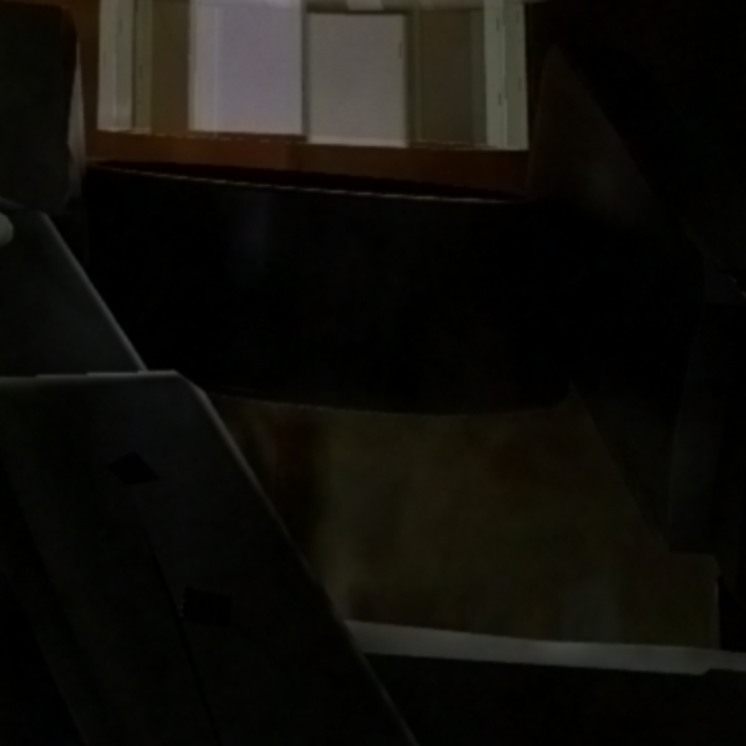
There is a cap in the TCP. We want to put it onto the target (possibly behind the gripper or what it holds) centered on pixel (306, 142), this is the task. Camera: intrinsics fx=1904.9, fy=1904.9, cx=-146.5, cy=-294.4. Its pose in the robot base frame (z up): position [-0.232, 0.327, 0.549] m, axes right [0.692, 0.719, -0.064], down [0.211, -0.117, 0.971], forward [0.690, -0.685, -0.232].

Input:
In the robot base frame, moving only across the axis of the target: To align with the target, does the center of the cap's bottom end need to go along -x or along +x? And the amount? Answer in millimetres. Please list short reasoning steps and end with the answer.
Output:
Move right ≈ -0.3 mm, along [0.51, 0.86, 0.00]
Move farther from the camera ≈ -3.3 mm, along [0.86, -0.51, 0.00]
x: -0.3 × 0.51 + -3.3 × 0.86 = -3.0 mm
So: 3.0 mm -x
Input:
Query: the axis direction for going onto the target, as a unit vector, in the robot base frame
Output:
[0.00, 0.00, -1.00]
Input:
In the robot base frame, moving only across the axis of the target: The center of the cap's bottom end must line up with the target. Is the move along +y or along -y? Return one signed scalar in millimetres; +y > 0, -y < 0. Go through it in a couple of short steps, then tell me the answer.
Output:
Move right ≈ -0.3 mm, along [0.51, 0.86, 0.00]
Move farther from the camera ≈ -3.3 mm, along [0.86, -0.51, 0.00]
y: -0.3 × 0.86 + -3.3 × -0.51 = 1.4 mm
So: 1.4
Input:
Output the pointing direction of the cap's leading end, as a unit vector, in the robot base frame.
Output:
[-0.04, 0.03, -1.00]
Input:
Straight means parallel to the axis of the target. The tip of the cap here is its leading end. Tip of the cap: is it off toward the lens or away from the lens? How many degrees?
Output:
Toward the lens, 3°
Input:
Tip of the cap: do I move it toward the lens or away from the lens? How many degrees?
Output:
Away from the lens, 3°
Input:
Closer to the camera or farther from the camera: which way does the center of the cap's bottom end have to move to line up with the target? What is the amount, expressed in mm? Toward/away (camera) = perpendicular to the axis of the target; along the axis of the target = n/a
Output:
Unclear from this view: probably between 17.0 mm closer and 10.0 mm farther. I'd look again from closer, or from another side.
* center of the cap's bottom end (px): (309,176)
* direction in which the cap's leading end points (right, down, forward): [0.06, -0.98, 0.18]
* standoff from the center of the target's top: 2.6 mm
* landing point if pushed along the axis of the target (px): (309,143)
